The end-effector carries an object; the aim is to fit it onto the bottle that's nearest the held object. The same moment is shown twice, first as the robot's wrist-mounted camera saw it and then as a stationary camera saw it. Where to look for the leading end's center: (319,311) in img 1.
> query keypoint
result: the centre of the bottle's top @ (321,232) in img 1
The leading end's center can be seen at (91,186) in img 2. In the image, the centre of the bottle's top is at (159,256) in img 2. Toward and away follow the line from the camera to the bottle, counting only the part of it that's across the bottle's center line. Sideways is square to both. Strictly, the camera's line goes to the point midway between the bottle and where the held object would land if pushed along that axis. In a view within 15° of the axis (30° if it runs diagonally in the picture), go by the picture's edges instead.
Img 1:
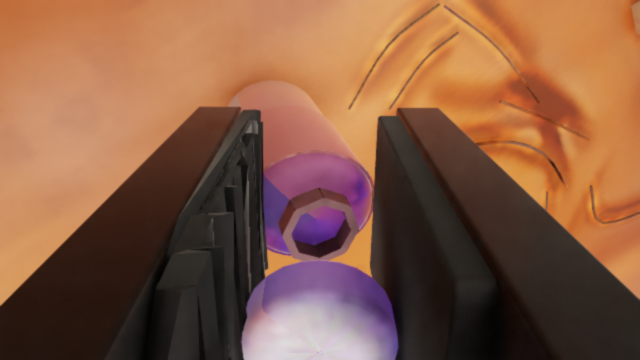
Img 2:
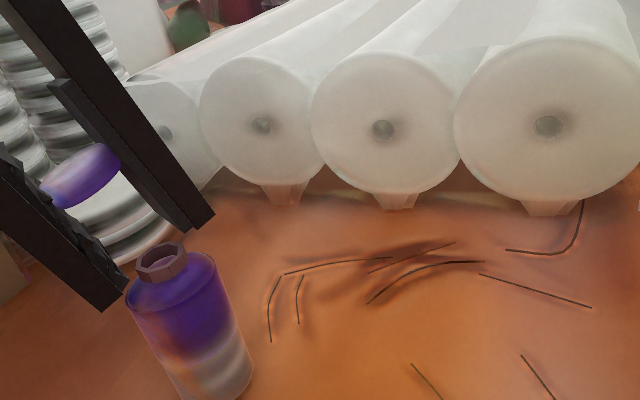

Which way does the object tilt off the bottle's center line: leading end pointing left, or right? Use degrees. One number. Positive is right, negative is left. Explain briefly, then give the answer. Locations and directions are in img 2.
Leading end at (91,186)
10 mm back along its center line: (61,154)
If it were straight, that would be at (72,150)
The difference has a component of 11.5 px left
At about 4.68 px/mm, that's 11.5 / 4.68 = 2.5 mm
Its tail end leans asin(2.5 / 10) = 14° that way, so its leading end points right
=> 14

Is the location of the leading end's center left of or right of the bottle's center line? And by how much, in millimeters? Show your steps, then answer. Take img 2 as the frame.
Leading end at (91,186), bottle at (159,256)
Gap along the axis ≈ 23.8 mm
Pushed straight on, it lands at (130,261)
Its miss has a component of 28.1 px left
Scale that way ≈ 3.98 px/mm
Offset = 28.1 / 3.98 = 7.1 mm
=> Left, 7.1 mm
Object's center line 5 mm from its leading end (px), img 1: (319,338)
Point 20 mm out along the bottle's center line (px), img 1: (357,312)
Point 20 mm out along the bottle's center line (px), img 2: (129,193)
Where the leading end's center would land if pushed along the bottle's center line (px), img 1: (284,212)

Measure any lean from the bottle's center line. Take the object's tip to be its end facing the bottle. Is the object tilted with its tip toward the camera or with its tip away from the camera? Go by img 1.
It's tilted 9° with its tip away from the camera.

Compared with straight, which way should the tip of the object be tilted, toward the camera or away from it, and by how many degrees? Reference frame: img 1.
Toward the camera, 9°
